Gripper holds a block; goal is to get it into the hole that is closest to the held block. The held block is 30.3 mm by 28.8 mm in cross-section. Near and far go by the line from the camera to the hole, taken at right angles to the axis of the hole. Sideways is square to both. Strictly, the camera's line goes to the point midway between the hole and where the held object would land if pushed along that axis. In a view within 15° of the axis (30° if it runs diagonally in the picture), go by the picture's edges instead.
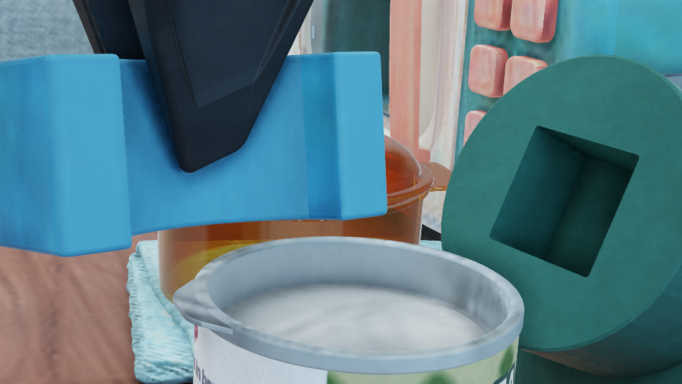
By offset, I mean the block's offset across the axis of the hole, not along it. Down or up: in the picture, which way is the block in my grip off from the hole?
down
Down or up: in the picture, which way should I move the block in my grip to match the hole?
up
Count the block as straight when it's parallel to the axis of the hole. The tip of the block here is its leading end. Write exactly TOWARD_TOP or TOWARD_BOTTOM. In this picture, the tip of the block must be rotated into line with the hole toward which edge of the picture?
TOWARD_BOTTOM
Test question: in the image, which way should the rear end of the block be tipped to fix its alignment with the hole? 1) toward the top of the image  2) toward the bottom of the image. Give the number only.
1
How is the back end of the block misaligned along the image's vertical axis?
Tilted down
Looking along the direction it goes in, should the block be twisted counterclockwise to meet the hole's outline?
No.
